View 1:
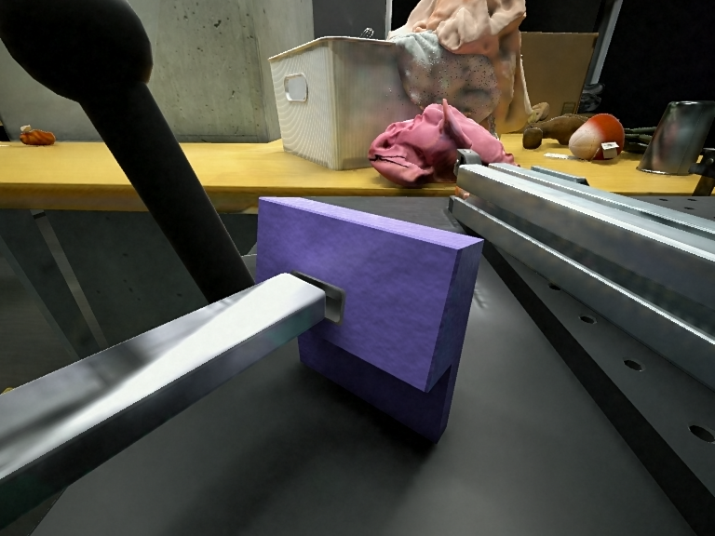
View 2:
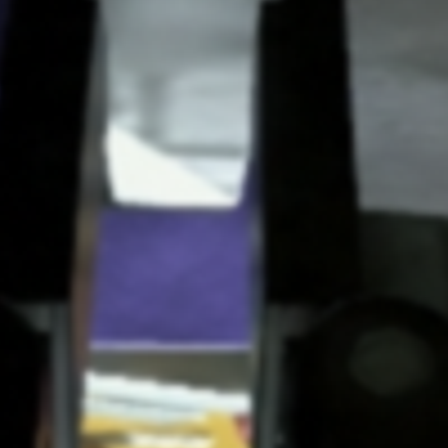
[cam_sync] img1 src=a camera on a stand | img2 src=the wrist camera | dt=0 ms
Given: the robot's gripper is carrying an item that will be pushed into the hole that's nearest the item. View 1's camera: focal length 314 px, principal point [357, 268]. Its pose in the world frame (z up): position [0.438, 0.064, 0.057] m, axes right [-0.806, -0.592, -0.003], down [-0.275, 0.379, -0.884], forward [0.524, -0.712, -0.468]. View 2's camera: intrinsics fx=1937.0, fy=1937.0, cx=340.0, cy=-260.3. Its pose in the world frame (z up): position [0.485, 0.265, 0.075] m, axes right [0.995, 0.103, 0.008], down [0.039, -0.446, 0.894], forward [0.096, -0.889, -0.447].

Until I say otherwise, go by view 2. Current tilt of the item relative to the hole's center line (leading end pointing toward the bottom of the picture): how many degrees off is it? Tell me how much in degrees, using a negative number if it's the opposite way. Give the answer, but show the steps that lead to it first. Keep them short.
Leading end at [178, 175]
50 mm back along its center line: [183, 98]
If it were straight, that would be at [188, 168]
The difference has a component of 70.3 px toward the top of the picture
At about 9.75 px/mm, that's 70.3 / 9.75 = 7.2 mm
Its tail end leans asin(7.2 / 50) = 8° that way, so its leading end points toward the bottom of the picture
=> 8
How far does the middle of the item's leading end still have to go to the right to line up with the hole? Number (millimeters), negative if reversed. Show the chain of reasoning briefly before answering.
Leading end at [178, 175], hole at [160, 171]
Gap along the axis ≈ 0.9 mm
Pushed straight in, it lands at [178, 175]
Its miss has a component of 18.3 px to the right
Scale that way ≈ 7.75 px/mm
Offset = 18.3 / 7.75 = 2.4 mm
=> -2.4
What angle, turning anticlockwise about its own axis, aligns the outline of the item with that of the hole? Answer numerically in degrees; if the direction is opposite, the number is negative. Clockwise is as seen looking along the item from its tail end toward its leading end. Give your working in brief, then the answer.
Across its leading end, its midline runs from [118, 174] to [238, 177]
Matched to the hole, that would run from [118, 174] to [238, 176]
So it's rolled about 0°
=> 0
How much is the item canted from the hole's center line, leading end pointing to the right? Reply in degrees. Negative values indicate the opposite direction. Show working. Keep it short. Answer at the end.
Leading end at [178, 175]
50 mm back along its center line: [183, 98]
If it were straight, that would be at [188, 168]
The difference has a component of 5.9 px to the left
At about 9.58 px/mm, that's 5.9 / 9.58 = 0.6 mm
Its tail end leans asin(0.6 / 50) = 1° that way, so its leading end points to the right
=> 1
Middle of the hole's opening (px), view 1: [315, 296]
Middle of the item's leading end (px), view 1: [306, 292]
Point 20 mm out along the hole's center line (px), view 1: [250, 319]
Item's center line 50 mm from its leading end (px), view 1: [62, 420]
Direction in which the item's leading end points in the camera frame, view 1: [0.58, -0.31, 0.76]
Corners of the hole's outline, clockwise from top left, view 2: [94, 134], [227, 138], [225, 207], [91, 205]
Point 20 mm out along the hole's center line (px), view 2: [162, 168]
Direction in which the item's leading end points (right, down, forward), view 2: [-0.09, 0.37, 0.92]
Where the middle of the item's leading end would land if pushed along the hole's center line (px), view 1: [309, 291]
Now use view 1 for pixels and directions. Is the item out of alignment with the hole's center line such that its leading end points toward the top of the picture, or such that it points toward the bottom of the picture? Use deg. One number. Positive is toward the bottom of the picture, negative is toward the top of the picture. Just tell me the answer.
-7
